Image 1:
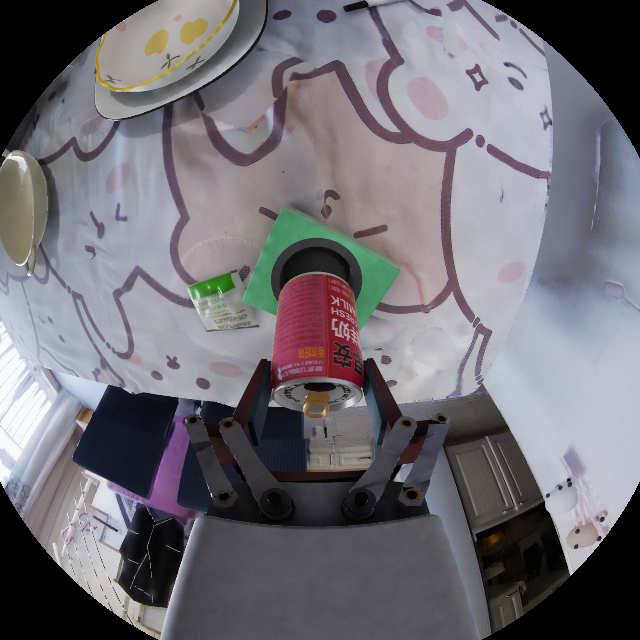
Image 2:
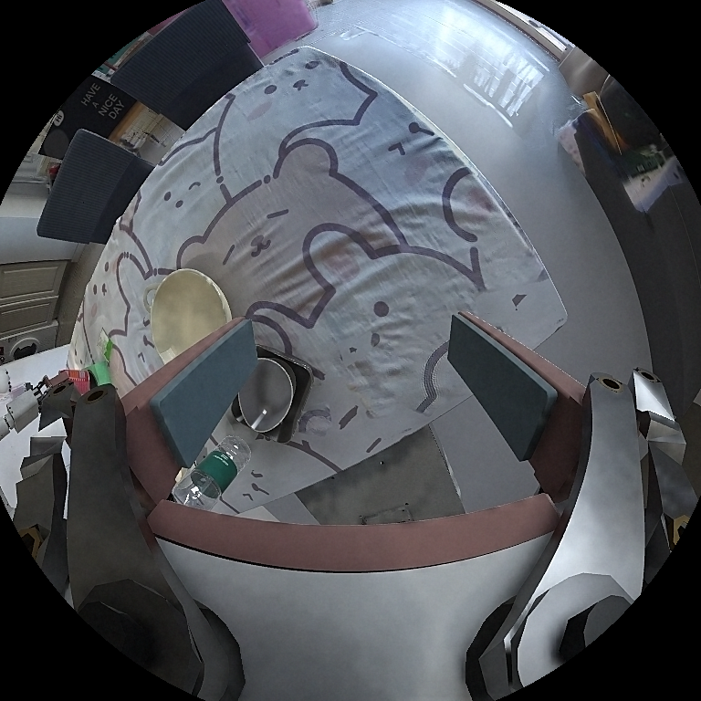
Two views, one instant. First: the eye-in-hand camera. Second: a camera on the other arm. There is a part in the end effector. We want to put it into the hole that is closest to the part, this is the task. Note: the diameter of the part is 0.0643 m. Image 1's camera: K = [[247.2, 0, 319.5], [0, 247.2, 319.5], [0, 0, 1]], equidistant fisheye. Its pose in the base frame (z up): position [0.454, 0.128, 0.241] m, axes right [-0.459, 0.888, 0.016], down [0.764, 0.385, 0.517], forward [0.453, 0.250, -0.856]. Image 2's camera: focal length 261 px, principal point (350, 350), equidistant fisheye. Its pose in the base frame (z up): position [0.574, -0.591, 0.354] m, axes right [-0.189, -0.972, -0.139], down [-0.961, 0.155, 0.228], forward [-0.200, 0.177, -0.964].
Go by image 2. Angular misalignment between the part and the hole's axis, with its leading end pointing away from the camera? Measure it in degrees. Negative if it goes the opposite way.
-9
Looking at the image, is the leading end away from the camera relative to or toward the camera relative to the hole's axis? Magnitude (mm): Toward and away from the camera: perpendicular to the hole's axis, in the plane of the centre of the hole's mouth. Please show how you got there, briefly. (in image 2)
Image 2: leading end at (87, 382), hole at (92, 384)
Image 1: leading end at (316, 299), hole at (316, 282)
Let g be the gap along the axis, d the offset away from image 2's camera, and s the offset downward in image 2
s ≈ -9.2 mm
In image 2 it looks 13.2 mm out along the axis: 0.92 g + 0.38 d = 13.2
In image 1 it looks 0.0 mm across the axis (right is positive): 0.91 d + 0.41 s = 0.0
Solving: g = 12.6 mm, d = 4.1 mm
Answer: Away, 4.1 mm
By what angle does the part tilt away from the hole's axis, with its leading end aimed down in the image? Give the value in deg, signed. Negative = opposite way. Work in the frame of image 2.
+19
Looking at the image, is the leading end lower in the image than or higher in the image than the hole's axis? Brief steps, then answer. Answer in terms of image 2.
Leading end at (87, 382), hole at (92, 384)
Gap along the axis ≈ 12.6 mm
Pushed straight in, it lands at (90, 381)
Its miss has a component of 3.4 px up in the image
Scale that way ≈ 0.37 px/mm
Offset = 3.4 / 0.37 = 9.2 mm
Answer: Higher
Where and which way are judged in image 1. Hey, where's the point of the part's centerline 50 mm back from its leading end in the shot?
(317, 349)
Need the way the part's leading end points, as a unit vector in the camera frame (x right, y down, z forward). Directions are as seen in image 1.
[-0.01, -0.78, 0.62]
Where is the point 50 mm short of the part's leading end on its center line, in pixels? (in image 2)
(71, 382)
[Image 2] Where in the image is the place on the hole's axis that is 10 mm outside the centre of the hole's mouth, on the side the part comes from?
(89, 385)
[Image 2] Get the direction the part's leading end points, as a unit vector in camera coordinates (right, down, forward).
[0.34, 0.06, 0.94]
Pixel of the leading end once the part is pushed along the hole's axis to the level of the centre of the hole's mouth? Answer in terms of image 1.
(316, 293)
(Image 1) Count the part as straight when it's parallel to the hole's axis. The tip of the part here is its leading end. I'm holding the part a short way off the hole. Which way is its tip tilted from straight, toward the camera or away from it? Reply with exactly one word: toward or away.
toward
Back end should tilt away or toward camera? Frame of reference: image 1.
toward
